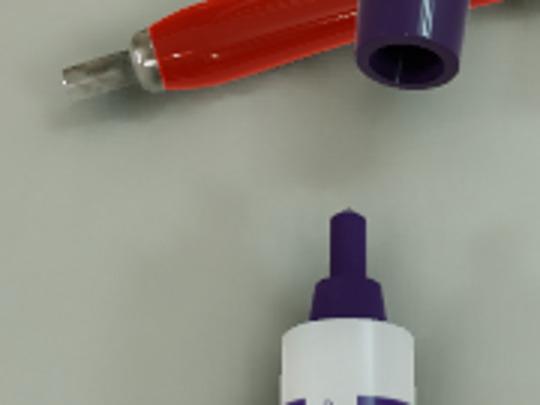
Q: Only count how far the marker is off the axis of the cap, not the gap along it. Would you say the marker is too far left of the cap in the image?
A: Yes

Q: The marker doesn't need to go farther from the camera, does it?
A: No, it doesn't.

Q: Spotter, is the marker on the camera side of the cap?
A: No

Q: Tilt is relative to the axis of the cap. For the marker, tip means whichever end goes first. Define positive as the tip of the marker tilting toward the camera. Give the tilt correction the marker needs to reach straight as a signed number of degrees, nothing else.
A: 6

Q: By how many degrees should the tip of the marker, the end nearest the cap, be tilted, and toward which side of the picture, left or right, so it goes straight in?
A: 7° to the right
